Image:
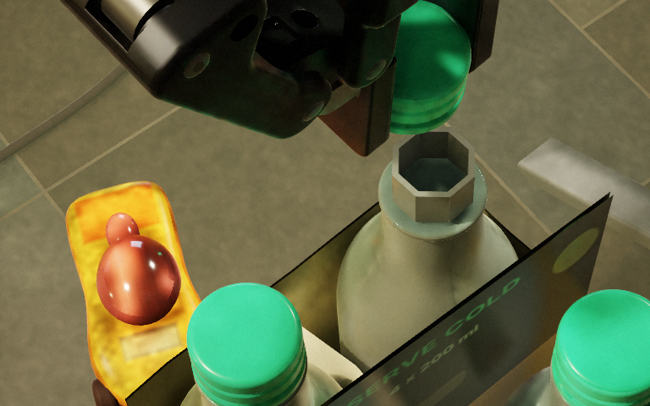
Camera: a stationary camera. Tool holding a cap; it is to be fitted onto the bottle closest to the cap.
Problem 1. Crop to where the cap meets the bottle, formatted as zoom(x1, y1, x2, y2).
zoom(290, 0, 560, 270)
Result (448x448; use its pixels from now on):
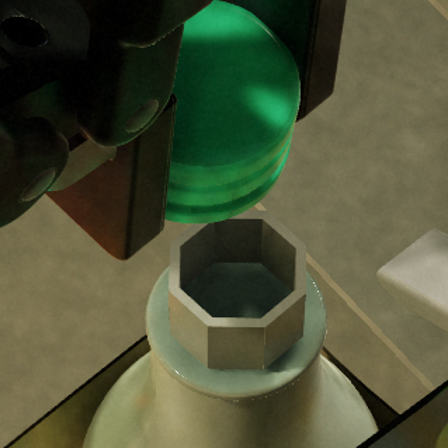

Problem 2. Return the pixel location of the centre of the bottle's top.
(238, 267)

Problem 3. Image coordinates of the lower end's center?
(191, 138)

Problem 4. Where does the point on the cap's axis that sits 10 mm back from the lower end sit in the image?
(198, 101)

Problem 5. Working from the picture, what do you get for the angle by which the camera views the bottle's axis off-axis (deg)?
31.2

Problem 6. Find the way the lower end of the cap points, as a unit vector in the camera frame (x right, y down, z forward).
[-0.04, 0.42, 0.91]

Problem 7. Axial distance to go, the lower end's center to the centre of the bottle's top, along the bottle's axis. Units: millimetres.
27.8 mm

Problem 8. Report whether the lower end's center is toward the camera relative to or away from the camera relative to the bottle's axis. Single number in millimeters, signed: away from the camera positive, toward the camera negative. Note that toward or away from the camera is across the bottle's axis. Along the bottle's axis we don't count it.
2.8

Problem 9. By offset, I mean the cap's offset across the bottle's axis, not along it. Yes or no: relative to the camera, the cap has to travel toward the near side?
Yes

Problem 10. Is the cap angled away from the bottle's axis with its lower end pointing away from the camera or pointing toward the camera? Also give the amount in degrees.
4.9 deg away

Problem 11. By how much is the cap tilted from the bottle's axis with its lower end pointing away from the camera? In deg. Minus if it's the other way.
4.9

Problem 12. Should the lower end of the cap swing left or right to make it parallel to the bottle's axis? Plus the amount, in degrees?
5.2 deg right

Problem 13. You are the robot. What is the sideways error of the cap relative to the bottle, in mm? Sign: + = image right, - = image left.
-6.4 mm

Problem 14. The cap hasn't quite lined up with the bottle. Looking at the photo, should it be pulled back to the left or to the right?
It should be pulled back to the right.
